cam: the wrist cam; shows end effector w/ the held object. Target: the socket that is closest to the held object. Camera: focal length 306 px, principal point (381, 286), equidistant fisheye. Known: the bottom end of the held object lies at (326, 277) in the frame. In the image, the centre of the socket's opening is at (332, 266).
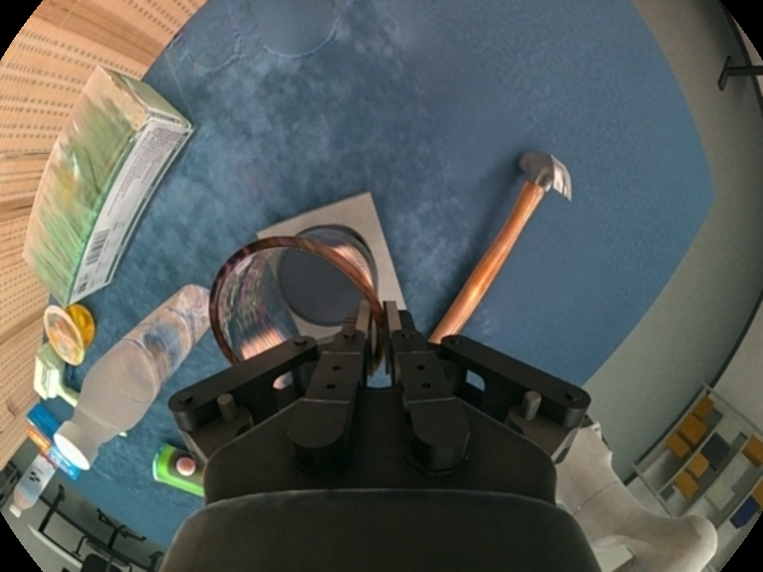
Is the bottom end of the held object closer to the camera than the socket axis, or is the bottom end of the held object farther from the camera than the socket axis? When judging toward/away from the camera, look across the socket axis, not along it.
closer

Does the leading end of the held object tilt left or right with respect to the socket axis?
right

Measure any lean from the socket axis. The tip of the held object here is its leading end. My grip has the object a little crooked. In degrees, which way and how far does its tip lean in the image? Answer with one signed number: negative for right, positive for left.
-8.1°

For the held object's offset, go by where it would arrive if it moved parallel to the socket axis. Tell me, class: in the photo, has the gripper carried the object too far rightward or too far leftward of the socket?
It has carried it too far leftward.

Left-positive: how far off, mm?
3.2 mm

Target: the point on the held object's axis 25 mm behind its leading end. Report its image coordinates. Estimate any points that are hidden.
(319, 287)

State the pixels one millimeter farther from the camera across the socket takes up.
1.0

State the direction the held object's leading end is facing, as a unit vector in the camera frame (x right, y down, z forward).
[0.02, -0.29, 0.96]

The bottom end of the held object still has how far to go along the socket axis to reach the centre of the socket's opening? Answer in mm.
Can't tell exactly at this size: about 35 to 66 mm. A closer look would settle it.

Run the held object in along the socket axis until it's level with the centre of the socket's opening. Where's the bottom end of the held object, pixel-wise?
(330, 258)

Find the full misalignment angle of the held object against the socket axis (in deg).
8.2
